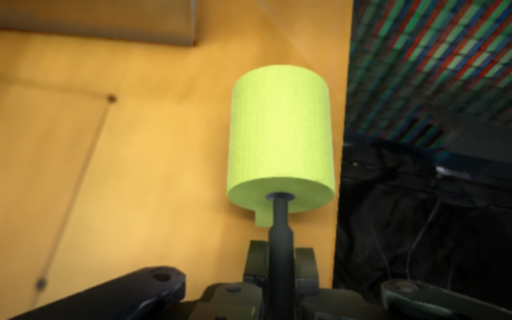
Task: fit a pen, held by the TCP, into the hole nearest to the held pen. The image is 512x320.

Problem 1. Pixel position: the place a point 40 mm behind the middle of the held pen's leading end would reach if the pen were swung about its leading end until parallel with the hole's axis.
[280, 307]

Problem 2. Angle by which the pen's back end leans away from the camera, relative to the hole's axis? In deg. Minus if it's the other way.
-1.1

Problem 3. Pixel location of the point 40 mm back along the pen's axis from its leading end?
[280, 306]

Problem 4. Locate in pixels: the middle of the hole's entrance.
[280, 197]

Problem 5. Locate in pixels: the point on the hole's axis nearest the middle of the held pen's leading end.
[280, 202]

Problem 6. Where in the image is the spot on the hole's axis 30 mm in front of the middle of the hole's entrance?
[280, 272]

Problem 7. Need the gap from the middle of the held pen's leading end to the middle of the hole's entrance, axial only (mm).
2 mm

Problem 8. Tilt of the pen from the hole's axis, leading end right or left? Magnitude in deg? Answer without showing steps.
left, 0.1°

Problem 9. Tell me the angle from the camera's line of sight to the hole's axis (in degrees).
70.3°

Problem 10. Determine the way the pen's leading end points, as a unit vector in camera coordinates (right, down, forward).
[0.02, -0.90, 0.44]

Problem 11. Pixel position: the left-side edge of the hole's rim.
[266, 197]

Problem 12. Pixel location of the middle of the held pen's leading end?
[280, 200]
